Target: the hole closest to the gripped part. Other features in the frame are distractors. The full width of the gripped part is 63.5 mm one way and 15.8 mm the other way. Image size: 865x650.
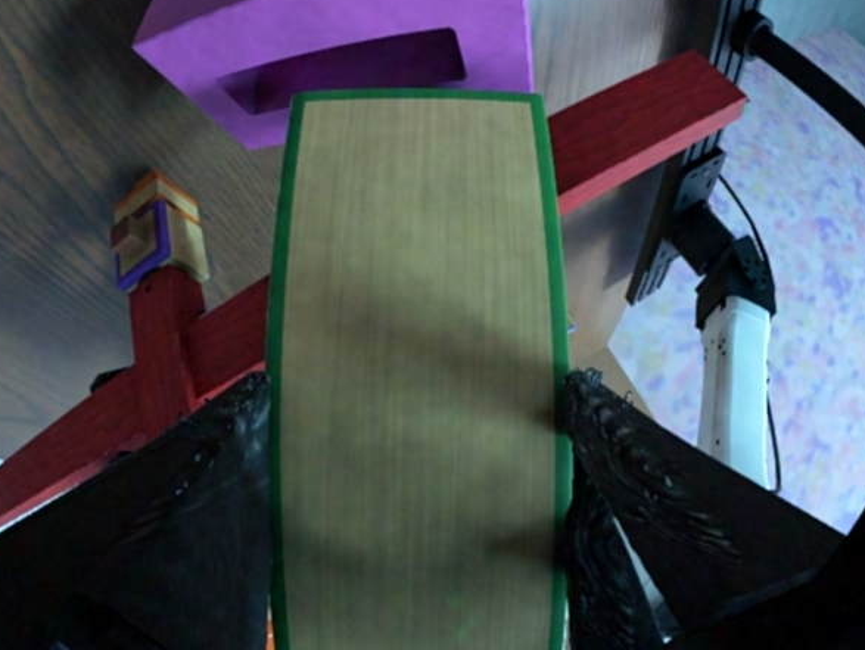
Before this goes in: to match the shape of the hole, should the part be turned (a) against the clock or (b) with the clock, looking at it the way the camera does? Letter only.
a
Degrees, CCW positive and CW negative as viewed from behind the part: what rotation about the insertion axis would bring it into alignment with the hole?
14°
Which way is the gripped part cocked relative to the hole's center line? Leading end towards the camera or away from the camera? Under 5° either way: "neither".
neither
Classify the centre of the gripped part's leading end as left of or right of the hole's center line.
right
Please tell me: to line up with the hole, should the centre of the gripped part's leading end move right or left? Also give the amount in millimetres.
22.5 mm left
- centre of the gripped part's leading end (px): (417,104)
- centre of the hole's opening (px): (335,74)
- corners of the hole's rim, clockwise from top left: (212,79), (454,26), (468,79), (250,116)
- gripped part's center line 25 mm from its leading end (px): (417,188)
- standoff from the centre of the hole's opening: 10.3 mm
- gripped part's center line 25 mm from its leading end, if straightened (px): (414,189)
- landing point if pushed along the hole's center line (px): (418,74)
